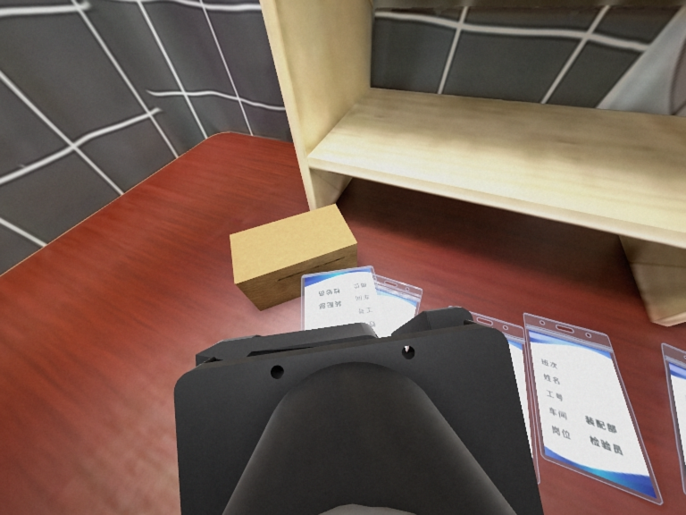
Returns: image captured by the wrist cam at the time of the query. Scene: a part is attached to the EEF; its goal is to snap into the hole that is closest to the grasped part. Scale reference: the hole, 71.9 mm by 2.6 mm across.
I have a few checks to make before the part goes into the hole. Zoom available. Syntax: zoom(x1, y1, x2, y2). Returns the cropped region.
zoom(240, 180, 460, 400)
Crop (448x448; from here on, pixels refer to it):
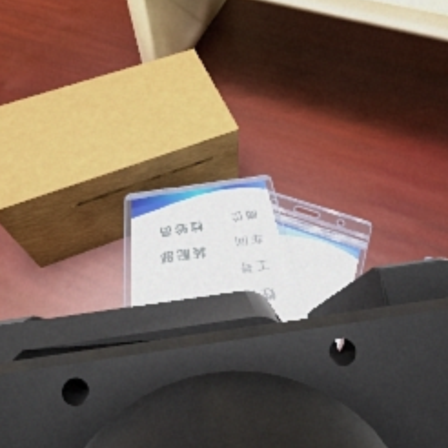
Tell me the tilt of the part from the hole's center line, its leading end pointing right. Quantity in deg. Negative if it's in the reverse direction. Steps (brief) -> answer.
Leading end at (197,184)
50 mm back along its center line: (210,280)
If it were straight, that would be at (239,277)
The difference has a component of 28.4 px left
At about 2.42 px/mm, that's 28.4 / 2.42 = 11.7 mm
Its rear end leans asin(11.7 / 50) = 14° that way, so its leading end points right
Final answer: +14
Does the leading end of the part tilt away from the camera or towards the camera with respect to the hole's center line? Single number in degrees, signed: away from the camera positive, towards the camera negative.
+7
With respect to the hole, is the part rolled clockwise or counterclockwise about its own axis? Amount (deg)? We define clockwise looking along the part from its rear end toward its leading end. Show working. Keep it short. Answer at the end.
Across its leading end, its midline runs from (127,194) to (267,174)
Matched to the hole, that would run from (127,194) to (267,174)
So it's rolled about 0°
Final answer: 0°
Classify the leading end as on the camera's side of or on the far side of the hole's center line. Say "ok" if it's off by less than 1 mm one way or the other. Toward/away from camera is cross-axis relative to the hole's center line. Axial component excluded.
far side
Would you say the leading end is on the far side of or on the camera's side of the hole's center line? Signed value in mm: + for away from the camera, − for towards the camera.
+4.0
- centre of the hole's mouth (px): (143,181)
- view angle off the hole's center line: 55°
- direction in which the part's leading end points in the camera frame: [-0.12, -0.75, 0.66]
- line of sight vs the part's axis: 52°
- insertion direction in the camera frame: [-0.36, -0.75, 0.56]
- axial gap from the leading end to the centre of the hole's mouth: 10.4 mm
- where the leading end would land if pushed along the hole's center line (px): (190,168)
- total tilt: 15°
